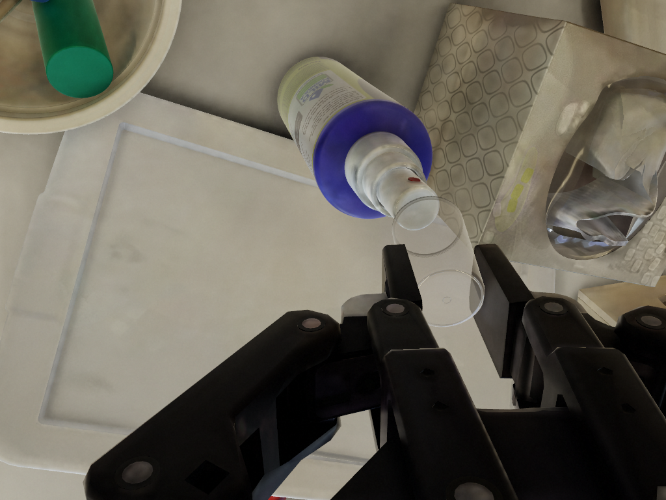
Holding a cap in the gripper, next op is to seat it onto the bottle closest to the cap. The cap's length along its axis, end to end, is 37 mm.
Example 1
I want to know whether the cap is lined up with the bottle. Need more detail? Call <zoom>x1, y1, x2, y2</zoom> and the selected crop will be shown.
<zoom>330, 140, 530, 340</zoom>
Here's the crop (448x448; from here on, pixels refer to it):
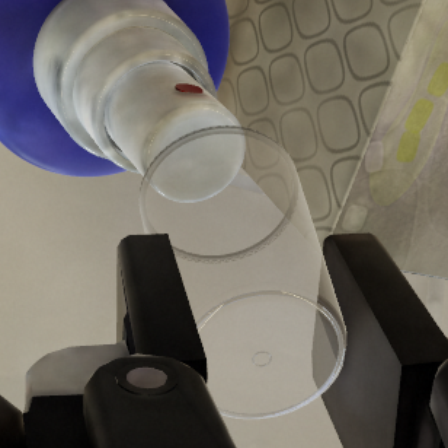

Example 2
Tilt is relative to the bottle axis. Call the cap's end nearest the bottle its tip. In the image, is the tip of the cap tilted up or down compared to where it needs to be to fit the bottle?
up

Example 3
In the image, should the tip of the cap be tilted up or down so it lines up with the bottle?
down

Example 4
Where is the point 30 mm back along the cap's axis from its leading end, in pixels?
(252, 323)

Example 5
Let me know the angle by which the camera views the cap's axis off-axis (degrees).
33.7 degrees

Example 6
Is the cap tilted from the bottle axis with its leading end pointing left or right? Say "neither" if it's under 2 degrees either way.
right

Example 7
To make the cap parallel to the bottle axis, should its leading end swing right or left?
left

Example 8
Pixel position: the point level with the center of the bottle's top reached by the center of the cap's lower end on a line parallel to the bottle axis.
(199, 173)

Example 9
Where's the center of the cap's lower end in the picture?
(218, 195)

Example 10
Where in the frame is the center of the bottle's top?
(196, 155)

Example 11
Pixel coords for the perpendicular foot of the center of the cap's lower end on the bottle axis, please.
(215, 176)

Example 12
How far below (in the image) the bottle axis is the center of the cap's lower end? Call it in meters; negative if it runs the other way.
0.003

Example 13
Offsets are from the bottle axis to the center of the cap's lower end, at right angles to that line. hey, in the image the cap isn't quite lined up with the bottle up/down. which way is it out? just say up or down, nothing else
down
